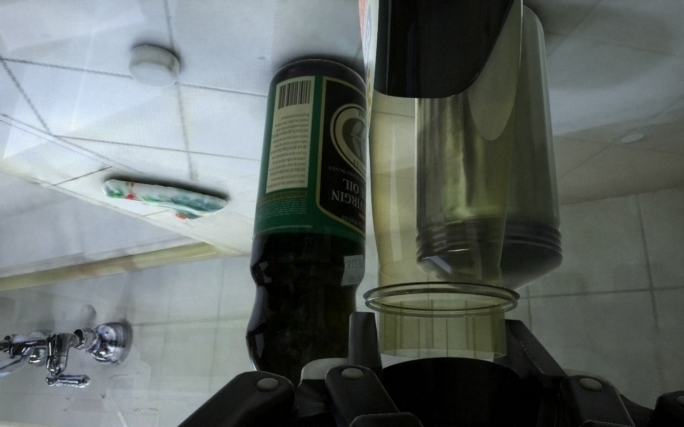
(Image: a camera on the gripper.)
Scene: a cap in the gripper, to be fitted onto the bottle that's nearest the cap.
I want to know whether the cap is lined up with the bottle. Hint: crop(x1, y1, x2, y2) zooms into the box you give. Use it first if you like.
crop(380, 197, 610, 427)
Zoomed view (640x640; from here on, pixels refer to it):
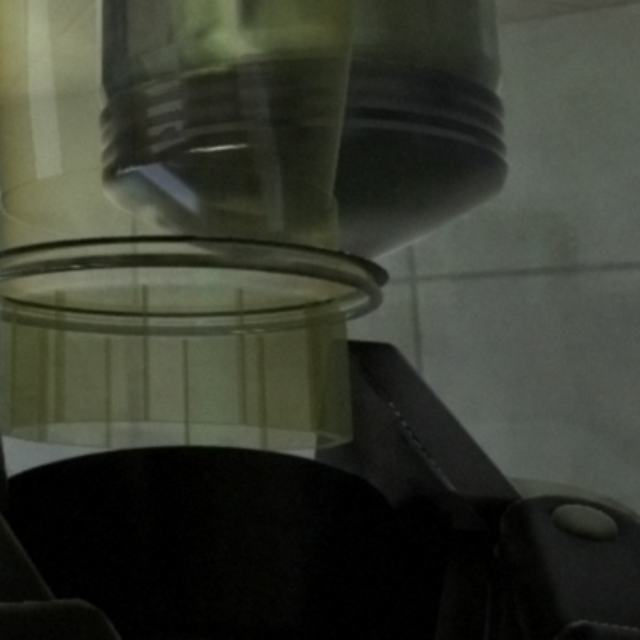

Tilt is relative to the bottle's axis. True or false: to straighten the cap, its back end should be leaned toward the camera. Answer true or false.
false

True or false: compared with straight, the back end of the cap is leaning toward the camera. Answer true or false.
true

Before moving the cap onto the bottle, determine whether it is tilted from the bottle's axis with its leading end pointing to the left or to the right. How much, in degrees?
left, 3°

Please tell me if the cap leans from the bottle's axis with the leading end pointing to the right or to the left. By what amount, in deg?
left, 3°
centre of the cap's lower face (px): (173, 521)
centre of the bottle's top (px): (168, 438)
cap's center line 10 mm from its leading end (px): (181, 627)
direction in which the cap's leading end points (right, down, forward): [0.03, -0.81, 0.59]
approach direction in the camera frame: [0.04, -0.94, 0.33]
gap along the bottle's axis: 0.0079 m
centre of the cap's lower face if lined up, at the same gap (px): (170, 521)
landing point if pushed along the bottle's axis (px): (171, 438)
